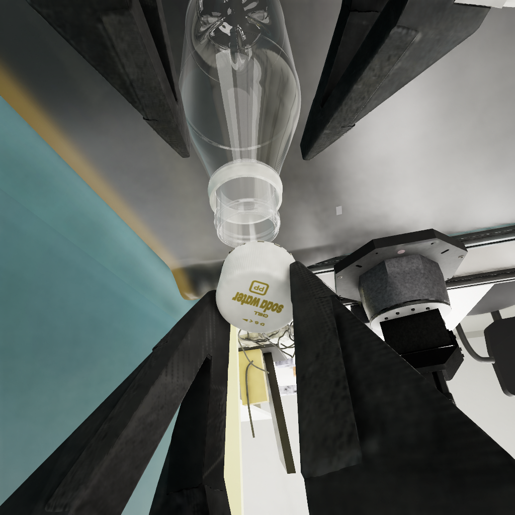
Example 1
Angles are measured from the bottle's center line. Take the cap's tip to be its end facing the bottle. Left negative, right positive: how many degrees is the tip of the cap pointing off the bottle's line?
7°

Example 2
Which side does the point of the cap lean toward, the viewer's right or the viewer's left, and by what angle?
The viewer's right, 7°

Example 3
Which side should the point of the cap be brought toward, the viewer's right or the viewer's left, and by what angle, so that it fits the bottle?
The viewer's left, 7°

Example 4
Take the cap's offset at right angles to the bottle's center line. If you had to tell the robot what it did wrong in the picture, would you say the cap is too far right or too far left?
I'd say it's too far right.

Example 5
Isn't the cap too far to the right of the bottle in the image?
Yes

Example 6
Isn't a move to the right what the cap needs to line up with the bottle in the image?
No

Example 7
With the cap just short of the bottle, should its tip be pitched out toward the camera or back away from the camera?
Out toward the camera

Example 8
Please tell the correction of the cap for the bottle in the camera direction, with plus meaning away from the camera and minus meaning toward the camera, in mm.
-9.8 mm

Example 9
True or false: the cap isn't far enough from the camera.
False

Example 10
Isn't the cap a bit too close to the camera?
No
